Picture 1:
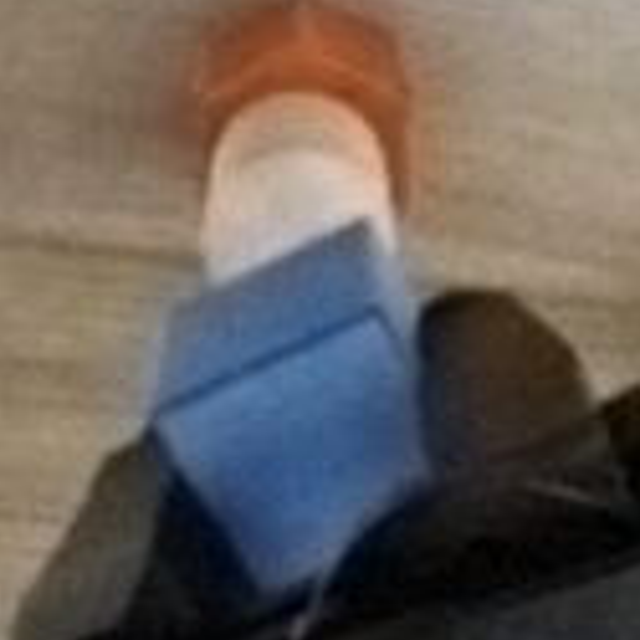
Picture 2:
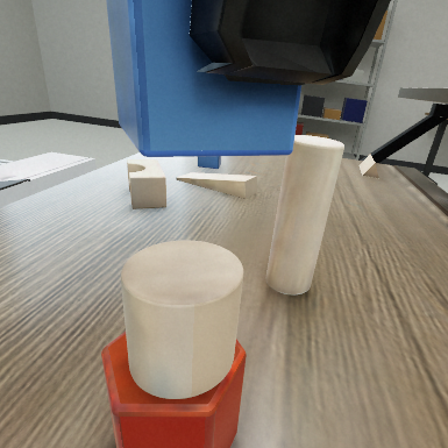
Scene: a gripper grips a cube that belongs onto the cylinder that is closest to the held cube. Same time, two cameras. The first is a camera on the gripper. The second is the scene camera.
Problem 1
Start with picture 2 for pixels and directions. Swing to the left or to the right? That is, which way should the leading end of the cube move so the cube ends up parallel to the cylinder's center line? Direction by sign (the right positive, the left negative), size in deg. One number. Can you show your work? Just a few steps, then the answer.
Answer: Leading end at (200, 140)
10 mm back along its center line: (200, 87)
If it were straight, that would be at (201, 87)
The difference has a component of 0.7 px to the left
At about 5.31 px/mm, that's 0.7 / 5.31 = 0.1 mm
Its rear end leans asin(0.1 / 10) = 1° that way, so its leading end points to the right
Final answer: -1

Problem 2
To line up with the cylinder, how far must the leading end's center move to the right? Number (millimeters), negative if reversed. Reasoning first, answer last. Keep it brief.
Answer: Leading end at (200, 140), cylinder at (185, 266)
Gap along the axis ≈ 30.3 mm
Pushed straight on, it lands at (197, 263)
Its miss has a component of 12.2 px to the right
Scale that way ≈ 4.15 px/mm
Offset = 12.2 / 4.15 = 2.9 mm
Final answer: -2.9

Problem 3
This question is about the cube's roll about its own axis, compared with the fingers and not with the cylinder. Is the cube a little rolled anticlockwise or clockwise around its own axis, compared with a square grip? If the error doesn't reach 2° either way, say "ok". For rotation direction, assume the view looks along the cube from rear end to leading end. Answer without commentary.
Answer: ok

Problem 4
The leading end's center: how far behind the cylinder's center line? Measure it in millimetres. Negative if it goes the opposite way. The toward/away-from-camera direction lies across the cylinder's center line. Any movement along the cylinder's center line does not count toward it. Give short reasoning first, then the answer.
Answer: Picture 2: leading end at (200, 140), cylinder at (185, 266)
Picture 1: leading end at (313, 349), cylinder at (298, 242)
Let g be the gap along the axis, d the offset away from picture 2's camera, and s the offset to the right in picture 2
s ≈ 2.9 mm
In picture 2 it looks 26.1 mm out along the axis: 0.84 g + 0.54 d - 0.01 s = 26.1
In picture 1 it looks 1.7 mm across the axis (right is positive): 0.99 d + 0.16 s = 1.7
Solving: g = 30.3 mm, d = 1.2 mm
Final answer: 1.2
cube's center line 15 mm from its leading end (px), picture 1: (316, 403)
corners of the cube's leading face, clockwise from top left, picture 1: (161, 310), (368, 210), (461, 386), (264, 477)
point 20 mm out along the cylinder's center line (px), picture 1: (299, 298)
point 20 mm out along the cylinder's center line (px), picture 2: (185, 188)
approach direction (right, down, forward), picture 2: [-0.12, 0.89, 0.44]
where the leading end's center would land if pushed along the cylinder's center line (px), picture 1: (310, 259)
